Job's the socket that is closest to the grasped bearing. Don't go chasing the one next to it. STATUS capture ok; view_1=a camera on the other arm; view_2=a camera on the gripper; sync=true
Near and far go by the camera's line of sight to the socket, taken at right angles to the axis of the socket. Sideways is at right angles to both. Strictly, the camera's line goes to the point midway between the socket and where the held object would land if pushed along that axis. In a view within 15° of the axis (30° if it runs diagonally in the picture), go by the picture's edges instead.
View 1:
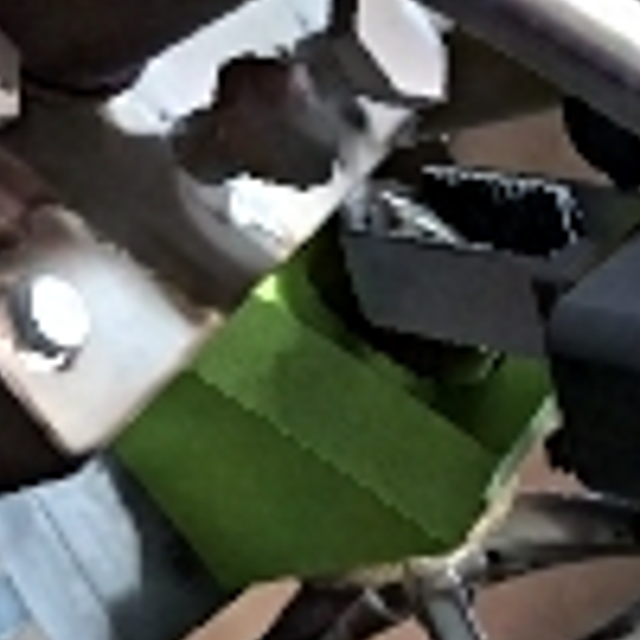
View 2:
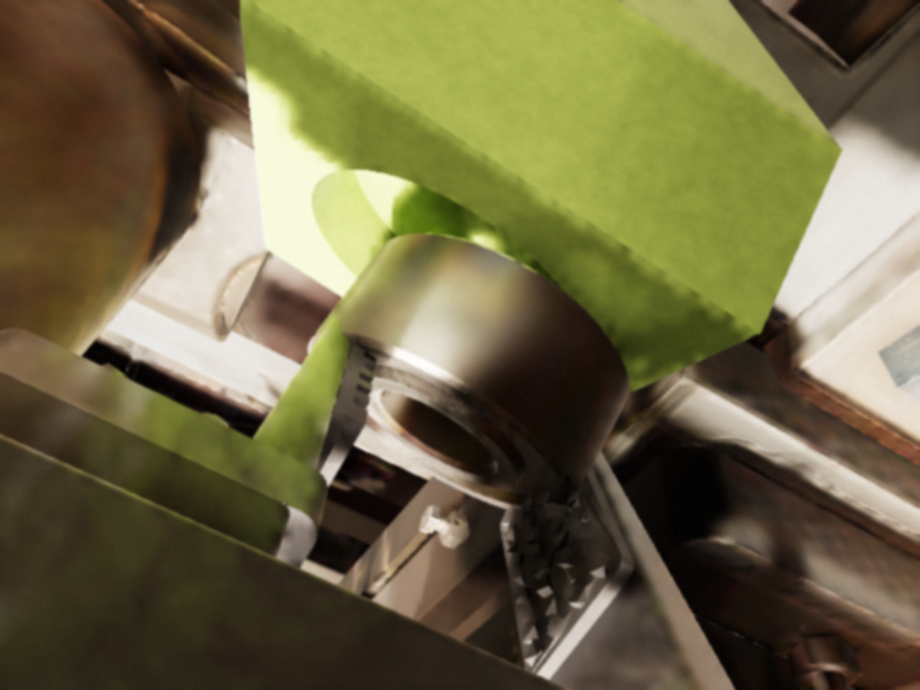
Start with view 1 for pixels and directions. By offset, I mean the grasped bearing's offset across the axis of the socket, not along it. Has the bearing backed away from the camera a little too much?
No
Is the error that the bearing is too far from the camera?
No
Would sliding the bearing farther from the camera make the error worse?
No
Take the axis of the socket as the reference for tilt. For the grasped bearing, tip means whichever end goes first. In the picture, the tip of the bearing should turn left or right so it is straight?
right
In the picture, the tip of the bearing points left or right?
left
